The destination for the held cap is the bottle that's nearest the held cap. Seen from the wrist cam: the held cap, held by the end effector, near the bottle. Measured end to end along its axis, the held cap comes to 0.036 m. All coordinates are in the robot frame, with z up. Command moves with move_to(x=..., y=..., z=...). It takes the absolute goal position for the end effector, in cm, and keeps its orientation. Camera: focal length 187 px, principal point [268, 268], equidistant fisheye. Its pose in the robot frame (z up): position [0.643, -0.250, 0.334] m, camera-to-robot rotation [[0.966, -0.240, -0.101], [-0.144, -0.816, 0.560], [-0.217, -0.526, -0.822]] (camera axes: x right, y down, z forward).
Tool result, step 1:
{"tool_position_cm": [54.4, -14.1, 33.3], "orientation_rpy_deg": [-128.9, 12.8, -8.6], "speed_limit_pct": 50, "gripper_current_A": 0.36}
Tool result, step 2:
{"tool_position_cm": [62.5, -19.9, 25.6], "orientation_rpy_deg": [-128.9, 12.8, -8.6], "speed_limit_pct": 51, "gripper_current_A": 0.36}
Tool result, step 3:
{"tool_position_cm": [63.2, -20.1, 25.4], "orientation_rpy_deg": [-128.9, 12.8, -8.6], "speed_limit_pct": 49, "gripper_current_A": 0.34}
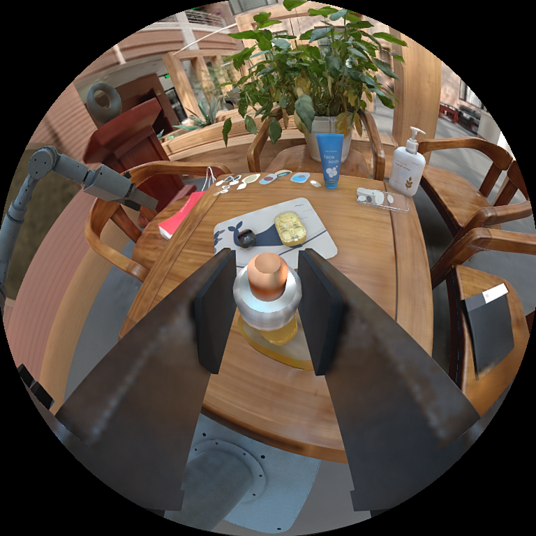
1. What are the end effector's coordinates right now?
[63.2, -20.1, 25.4]

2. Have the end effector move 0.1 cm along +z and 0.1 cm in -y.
move_to(x=63.2, y=-20.2, z=25.5)

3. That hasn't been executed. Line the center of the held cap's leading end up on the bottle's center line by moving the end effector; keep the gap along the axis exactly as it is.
move_to(x=63.1, y=-20.5, z=25.4)
